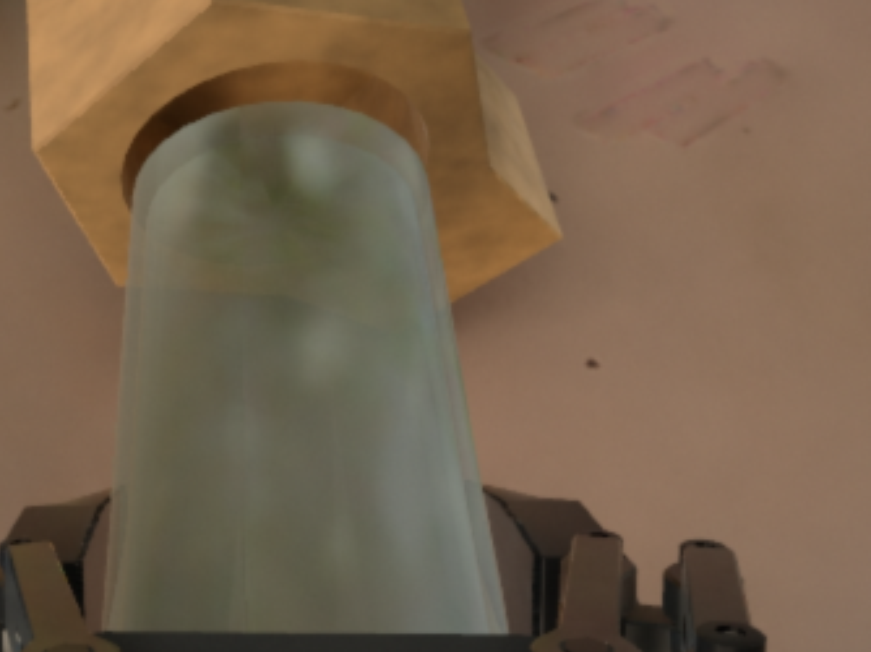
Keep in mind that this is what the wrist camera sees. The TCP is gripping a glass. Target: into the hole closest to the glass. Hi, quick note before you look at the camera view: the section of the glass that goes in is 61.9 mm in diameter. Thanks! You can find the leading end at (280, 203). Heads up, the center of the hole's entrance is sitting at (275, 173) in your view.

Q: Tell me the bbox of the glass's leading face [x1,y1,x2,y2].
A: [132, 101, 428, 288]
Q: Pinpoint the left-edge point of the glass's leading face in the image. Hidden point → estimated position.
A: (135, 218)
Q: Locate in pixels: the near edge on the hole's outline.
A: (256, 64)
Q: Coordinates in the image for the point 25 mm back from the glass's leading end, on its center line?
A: (285, 305)
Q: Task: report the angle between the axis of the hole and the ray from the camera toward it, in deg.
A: 50
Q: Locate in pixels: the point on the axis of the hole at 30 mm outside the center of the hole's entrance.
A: (297, 291)
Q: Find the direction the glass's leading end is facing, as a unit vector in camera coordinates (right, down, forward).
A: [-0.02, -0.82, 0.57]
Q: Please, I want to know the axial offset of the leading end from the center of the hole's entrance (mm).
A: 7.8
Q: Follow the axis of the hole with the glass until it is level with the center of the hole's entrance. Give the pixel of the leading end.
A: (275, 174)
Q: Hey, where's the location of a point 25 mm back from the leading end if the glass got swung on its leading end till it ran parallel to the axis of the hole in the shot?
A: (298, 304)
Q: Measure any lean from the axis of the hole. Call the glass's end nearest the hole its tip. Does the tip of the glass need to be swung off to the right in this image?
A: No.
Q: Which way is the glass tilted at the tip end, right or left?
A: Right
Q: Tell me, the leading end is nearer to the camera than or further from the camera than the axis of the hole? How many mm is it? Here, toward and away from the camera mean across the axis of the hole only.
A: 0.4 mm further
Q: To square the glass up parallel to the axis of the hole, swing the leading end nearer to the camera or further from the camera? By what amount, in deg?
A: 1 degree nearer
